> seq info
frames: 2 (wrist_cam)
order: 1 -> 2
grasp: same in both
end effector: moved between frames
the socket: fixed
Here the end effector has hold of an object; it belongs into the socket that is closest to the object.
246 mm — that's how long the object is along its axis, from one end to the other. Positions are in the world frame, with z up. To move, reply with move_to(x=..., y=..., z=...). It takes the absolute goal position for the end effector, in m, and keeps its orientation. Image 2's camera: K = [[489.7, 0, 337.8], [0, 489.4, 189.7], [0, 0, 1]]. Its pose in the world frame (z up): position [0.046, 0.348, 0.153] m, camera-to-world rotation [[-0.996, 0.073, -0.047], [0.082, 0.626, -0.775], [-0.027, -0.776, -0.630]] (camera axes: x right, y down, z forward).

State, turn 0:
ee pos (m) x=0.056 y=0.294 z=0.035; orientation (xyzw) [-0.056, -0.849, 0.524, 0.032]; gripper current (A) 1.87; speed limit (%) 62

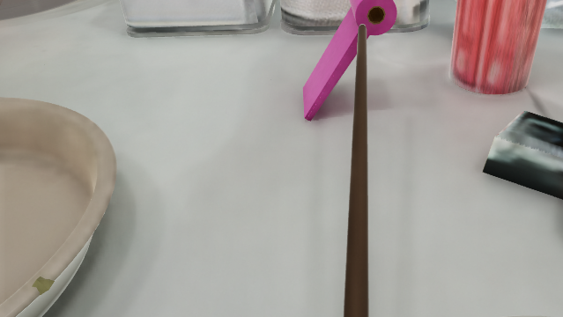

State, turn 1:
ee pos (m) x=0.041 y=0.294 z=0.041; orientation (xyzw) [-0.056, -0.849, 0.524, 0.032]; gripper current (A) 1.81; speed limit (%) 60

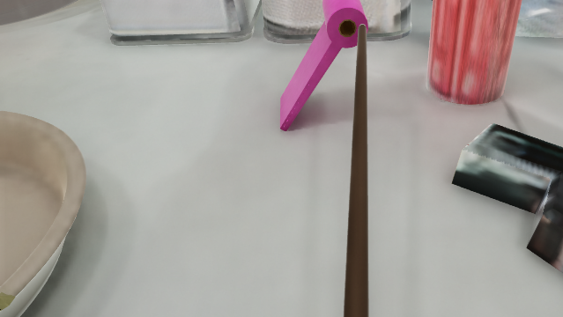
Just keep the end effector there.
move_to(x=0.041, y=0.294, z=0.041)
